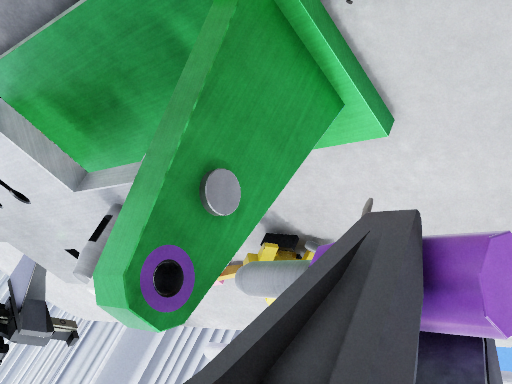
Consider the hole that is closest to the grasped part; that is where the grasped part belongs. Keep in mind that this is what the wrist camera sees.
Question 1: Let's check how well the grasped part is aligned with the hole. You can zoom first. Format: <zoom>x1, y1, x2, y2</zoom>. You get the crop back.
<zoom>140, 160, 360, 380</zoom>
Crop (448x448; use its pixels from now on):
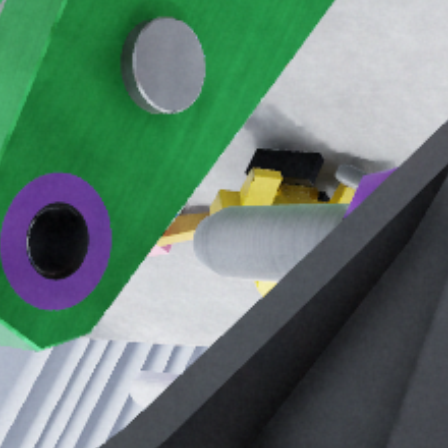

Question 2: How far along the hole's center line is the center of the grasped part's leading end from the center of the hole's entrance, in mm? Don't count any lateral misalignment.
29.0 mm

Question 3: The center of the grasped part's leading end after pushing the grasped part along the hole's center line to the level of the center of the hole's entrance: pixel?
(61, 239)

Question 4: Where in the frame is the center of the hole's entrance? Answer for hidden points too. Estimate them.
(57, 241)

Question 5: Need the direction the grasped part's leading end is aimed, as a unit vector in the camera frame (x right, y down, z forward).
[-0.60, 0.12, 0.79]

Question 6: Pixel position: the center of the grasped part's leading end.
(212, 242)

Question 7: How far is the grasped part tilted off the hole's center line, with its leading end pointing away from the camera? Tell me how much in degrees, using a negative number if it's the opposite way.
8

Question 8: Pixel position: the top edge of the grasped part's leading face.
(213, 212)

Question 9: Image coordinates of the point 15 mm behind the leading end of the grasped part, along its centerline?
(297, 243)

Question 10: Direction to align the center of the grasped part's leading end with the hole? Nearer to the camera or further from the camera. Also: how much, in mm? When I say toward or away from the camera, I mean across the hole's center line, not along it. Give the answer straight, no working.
nearer, 0.5 mm

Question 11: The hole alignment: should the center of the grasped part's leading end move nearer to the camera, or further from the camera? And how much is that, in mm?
nearer, 0.5 mm
